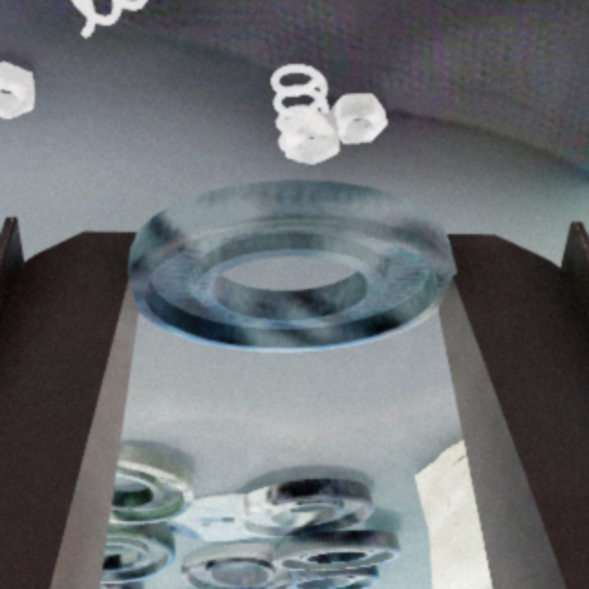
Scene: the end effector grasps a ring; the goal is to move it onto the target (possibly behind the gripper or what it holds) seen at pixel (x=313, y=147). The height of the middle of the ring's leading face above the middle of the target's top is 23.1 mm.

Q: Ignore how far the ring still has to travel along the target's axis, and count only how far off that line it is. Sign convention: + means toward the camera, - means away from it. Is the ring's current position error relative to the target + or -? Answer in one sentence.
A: The error is +.

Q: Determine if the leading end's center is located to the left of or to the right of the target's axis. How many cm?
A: 0.62 cm left

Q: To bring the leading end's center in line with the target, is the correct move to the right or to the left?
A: Right

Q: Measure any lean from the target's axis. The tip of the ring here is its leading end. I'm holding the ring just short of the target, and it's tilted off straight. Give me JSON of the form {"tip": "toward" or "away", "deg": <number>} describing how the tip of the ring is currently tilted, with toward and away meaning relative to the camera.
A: {"tip": "toward", "deg": 8}

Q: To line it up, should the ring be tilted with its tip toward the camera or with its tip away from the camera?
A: Tilt it 8° with its tip away from the camera.

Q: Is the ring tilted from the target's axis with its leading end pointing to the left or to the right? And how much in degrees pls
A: 4 deg right

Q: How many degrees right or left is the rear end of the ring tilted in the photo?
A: 4° left.
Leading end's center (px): (288, 259)
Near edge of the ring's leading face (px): (272, 179)
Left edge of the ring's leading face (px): (133, 268)
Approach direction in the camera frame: [-0.05, -0.74, 0.67]
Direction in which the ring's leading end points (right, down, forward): [0.00, -0.84, 0.55]
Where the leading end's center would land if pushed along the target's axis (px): (276, 144)
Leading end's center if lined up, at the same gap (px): (330, 261)
